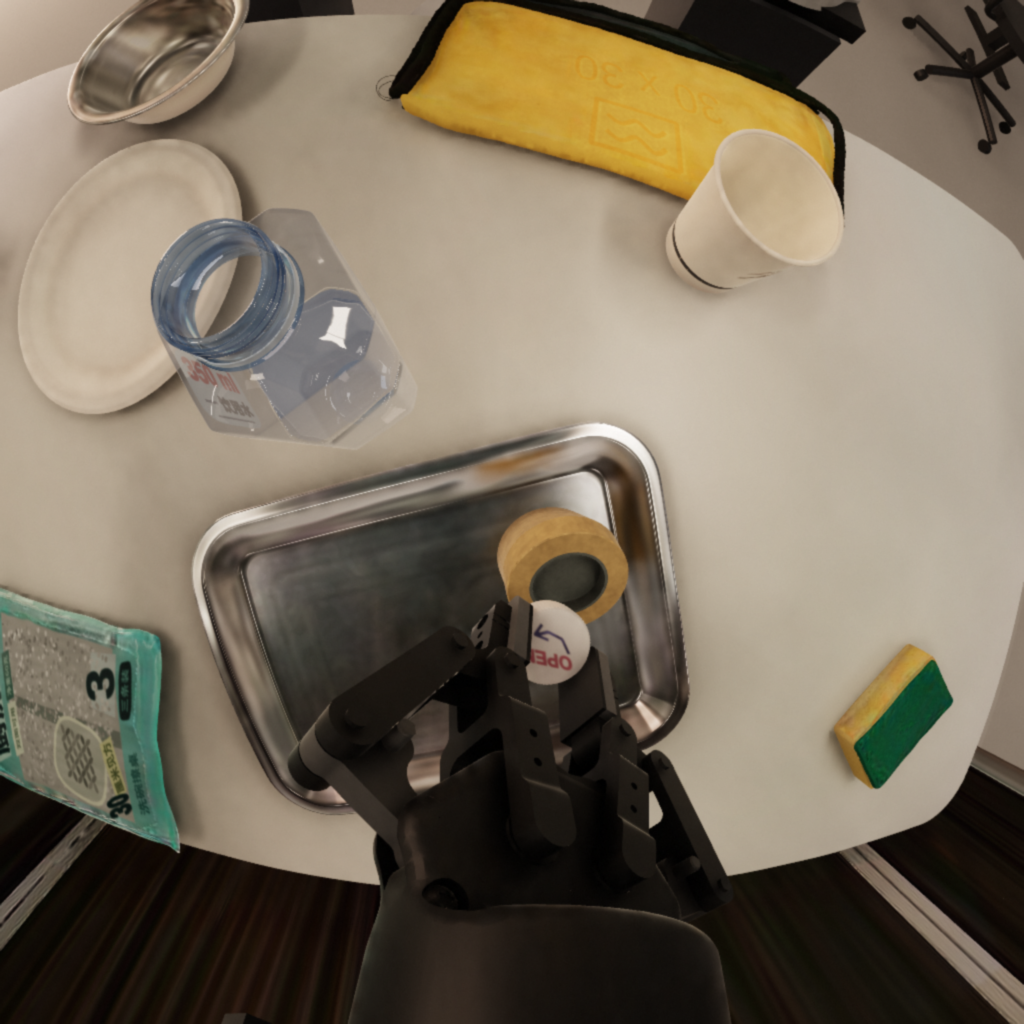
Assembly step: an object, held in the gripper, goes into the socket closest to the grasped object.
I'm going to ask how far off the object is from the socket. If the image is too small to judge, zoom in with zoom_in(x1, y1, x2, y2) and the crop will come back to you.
zoom_in(400, 450, 680, 730)
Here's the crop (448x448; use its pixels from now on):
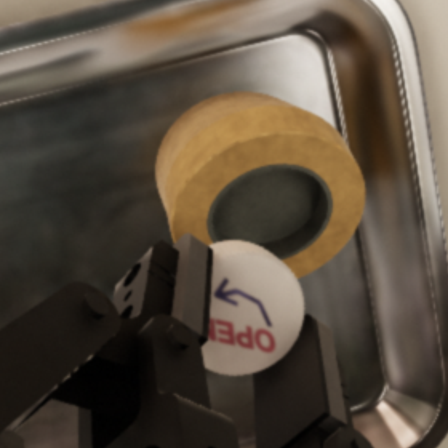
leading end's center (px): [229, 302]
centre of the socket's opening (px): [270, 216]
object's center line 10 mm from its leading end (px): [240, 314]
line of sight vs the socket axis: 42°
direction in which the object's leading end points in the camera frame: [-0.21, -0.05, 0.98]
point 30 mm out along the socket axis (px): [297, 288]
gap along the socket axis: 34 mm
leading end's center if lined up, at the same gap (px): [301, 299]
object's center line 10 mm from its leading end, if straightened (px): [236, 331]
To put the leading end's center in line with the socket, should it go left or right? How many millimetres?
right, 17 mm
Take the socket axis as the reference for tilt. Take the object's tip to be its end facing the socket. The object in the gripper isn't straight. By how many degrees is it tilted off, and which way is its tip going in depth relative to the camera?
26°, tip away from the camera
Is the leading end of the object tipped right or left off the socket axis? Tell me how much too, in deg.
left, 12°
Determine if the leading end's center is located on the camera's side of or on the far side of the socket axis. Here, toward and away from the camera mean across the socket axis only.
camera's side
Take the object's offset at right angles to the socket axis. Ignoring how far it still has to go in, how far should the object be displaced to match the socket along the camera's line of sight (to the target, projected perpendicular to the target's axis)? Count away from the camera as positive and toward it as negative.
+7 mm
